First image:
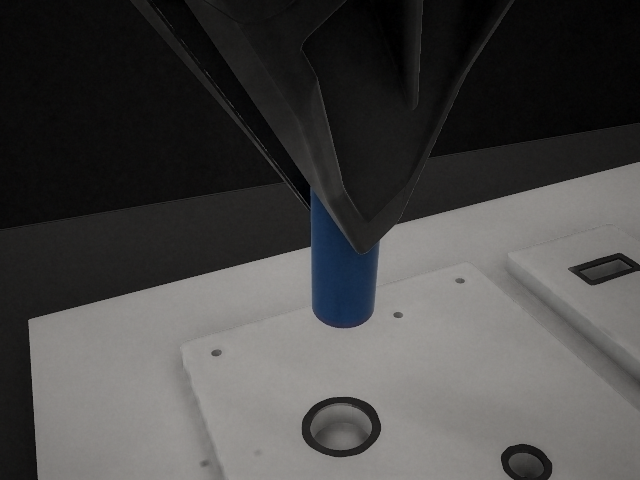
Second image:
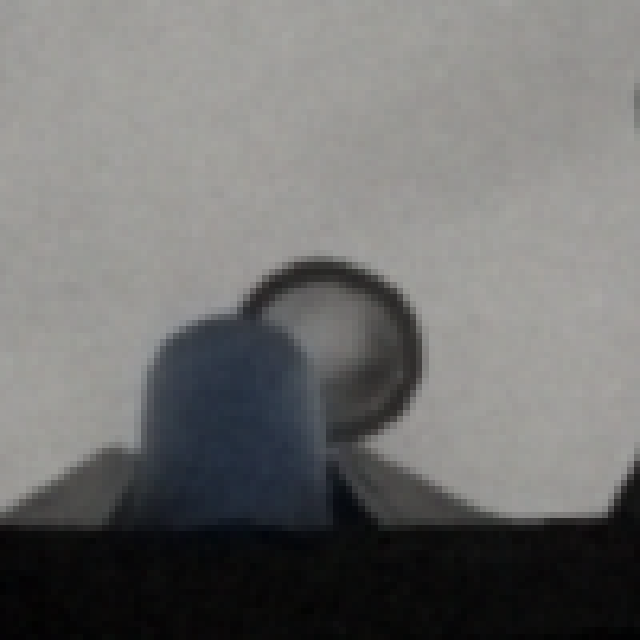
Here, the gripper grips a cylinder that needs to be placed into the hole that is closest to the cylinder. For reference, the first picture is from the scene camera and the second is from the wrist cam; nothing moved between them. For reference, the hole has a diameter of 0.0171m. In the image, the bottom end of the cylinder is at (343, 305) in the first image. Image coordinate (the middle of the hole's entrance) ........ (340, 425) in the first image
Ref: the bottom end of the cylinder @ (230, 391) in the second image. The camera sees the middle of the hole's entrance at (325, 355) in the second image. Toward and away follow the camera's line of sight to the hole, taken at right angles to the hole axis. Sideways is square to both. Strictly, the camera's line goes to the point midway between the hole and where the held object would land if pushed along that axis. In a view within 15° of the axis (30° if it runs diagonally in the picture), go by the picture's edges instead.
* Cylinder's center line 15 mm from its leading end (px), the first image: (344, 263)

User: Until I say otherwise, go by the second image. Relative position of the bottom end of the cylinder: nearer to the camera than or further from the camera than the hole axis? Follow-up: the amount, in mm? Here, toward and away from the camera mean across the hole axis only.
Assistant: 2.9 mm nearer
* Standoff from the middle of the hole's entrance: 35.9 mm
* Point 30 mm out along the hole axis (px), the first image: (337, 341)
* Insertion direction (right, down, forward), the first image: [0.04, 0.85, 0.52]
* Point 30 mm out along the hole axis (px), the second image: (288, 431)
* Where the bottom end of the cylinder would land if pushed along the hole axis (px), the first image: (346, 406)
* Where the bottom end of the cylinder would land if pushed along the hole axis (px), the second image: (284, 306)
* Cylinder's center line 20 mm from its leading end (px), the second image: (232, 469)

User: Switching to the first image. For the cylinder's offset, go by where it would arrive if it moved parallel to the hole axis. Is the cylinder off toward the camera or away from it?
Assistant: away
